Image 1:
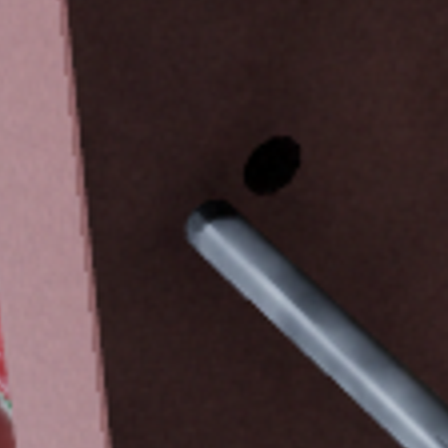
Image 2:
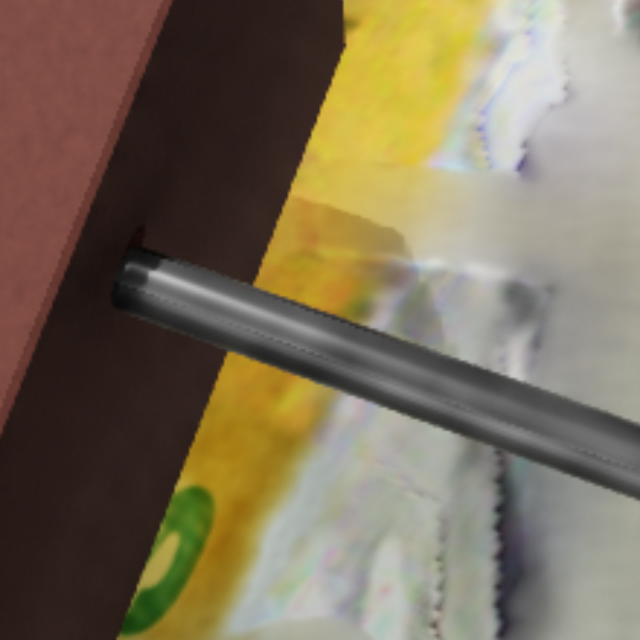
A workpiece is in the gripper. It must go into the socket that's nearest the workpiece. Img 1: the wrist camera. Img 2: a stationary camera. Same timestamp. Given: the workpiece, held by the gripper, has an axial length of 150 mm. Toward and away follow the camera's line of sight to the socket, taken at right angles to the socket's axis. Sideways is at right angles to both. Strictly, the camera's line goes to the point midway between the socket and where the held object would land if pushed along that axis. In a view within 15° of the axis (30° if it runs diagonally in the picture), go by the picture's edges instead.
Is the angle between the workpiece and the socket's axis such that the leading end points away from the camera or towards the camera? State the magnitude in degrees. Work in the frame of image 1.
Away, 1°

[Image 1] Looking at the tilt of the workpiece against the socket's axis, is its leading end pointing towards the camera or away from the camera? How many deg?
Away, 1°

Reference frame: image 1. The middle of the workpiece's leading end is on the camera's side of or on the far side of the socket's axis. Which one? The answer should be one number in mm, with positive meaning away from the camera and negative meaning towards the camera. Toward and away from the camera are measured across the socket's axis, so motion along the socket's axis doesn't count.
-3

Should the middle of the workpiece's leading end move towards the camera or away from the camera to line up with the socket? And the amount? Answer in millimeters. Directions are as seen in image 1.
Away, 3 mm

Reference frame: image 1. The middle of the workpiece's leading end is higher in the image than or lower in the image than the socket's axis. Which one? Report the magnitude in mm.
Lower, 8 mm

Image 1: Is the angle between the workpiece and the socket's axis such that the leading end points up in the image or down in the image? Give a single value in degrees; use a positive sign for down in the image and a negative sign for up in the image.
0

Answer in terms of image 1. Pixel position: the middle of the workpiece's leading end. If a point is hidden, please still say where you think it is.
(207, 220)

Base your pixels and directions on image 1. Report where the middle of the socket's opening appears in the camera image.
(272, 165)

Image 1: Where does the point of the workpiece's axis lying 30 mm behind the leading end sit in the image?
(394, 394)

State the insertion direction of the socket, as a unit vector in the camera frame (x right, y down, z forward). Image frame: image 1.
[-0.62, -0.53, 0.58]

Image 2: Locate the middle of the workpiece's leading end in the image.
(121, 275)

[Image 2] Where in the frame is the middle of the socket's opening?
(130, 259)

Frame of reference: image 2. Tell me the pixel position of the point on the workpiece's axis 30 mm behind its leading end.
(504, 413)

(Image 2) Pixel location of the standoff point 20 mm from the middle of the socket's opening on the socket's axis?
(363, 346)

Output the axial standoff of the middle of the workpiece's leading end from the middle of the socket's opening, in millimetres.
1 mm

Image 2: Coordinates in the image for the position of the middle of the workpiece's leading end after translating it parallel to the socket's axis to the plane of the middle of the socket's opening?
(103, 268)

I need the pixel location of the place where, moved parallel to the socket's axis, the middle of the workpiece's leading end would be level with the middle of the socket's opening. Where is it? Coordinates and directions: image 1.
(199, 212)

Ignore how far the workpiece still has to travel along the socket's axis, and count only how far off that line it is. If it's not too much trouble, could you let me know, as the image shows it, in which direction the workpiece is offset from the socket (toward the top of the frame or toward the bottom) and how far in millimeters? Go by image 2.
Toward the bottom of the frame, 1 mm
